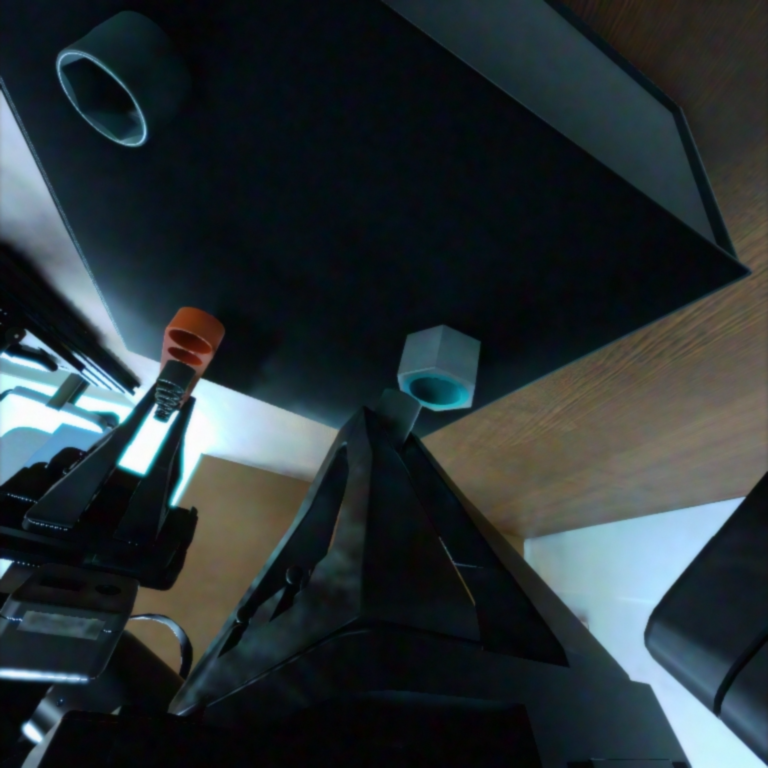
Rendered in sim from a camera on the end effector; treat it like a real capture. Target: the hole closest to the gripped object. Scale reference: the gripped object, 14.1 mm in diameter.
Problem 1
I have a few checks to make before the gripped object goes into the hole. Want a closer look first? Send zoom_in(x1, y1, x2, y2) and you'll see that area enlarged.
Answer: zoom_in(300, 300, 480, 480)
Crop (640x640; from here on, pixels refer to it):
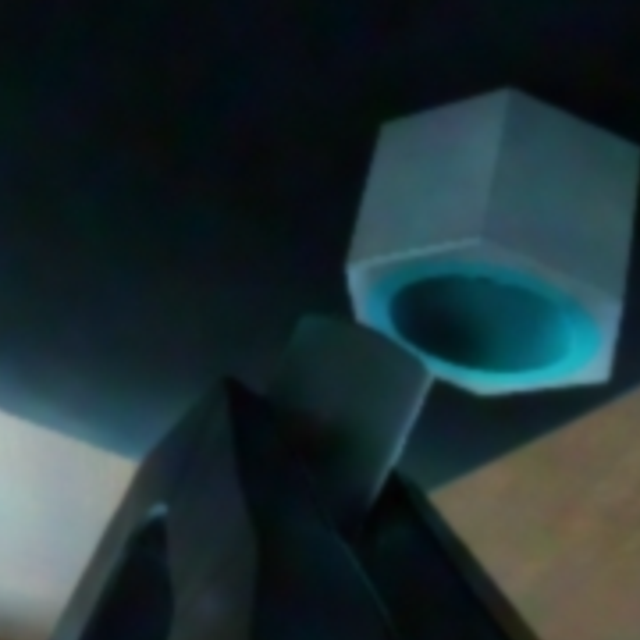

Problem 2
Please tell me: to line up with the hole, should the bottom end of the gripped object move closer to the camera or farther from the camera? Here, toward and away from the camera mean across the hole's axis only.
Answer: Farther

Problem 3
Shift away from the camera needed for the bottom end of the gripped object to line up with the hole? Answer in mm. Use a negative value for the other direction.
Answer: 3.7

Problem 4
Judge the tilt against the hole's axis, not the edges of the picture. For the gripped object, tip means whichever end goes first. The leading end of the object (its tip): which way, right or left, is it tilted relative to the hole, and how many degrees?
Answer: Right, 12°

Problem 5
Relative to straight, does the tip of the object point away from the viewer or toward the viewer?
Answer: toward

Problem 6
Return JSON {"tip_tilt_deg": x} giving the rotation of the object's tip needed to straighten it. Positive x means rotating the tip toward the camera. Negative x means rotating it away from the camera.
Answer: {"tip_tilt_deg": -14}

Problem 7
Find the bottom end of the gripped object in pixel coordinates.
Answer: (368, 343)

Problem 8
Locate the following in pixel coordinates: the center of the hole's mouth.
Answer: (480, 326)

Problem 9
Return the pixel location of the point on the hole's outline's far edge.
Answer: (468, 369)

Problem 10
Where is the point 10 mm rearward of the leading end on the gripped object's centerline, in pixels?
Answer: (325, 435)

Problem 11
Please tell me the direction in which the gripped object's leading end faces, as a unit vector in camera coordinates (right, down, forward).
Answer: [0.43, -0.87, 0.23]

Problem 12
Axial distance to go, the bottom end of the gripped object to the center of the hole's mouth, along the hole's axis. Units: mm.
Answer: 6.6 mm

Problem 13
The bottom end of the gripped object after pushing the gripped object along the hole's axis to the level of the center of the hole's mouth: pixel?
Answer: (382, 287)
